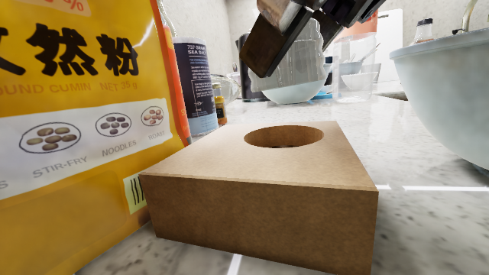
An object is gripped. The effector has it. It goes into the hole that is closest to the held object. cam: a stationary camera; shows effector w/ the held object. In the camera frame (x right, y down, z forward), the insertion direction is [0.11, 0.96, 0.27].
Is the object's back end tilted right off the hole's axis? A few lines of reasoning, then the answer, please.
Lower end at (286,86)
10 mm back along its center line: (285,71)
If it were straight, that would be at (286,71)
The difference has a component of 1.3 px left
At about 1.54 px/mm, that's 1.3 / 1.54 = 0.8 mm
Its back end leans asin(0.8 / 10) = 5° that way, so its lower end points right
Answer: no
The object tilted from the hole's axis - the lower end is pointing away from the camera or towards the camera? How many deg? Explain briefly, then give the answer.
If it were straight, the object would be seen about 88° from end-on
It's seen about 89° from end-on
Its back end leans 89 - 88 = 1° away from the camera, so its lower end points towards the camera
Answer: towards, 1 degree
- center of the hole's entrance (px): (282,134)
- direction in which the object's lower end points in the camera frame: [0.18, 0.96, 0.23]
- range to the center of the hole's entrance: 12.5 cm
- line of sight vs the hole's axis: 74 degrees
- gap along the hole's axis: 29.4 mm
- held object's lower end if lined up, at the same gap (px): (279,88)
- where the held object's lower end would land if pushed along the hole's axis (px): (288,128)
